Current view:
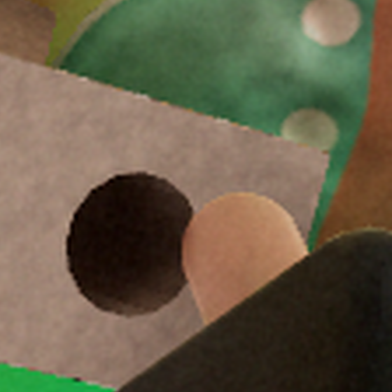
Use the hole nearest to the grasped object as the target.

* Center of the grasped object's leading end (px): (233, 234)
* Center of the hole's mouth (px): (133, 244)
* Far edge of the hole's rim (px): (197, 262)
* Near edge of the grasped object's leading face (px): (181, 215)
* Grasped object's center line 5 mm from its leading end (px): (252, 275)
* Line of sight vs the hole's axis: 25°

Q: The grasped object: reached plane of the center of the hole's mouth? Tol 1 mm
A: No
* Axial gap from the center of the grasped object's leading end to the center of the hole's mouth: 11 mm
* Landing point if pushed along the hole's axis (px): (143, 210)
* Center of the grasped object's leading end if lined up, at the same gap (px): (223, 271)
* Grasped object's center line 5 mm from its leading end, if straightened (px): (279, 246)

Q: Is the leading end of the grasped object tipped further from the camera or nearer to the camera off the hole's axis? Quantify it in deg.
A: Further, 10°

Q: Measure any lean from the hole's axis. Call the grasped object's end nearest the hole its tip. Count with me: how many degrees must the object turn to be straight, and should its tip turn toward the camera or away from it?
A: 10 degrees, toward the camera.

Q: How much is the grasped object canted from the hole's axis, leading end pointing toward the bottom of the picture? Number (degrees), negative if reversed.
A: -20

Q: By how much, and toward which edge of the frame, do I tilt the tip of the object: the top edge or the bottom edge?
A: 20° toward the bottom edge
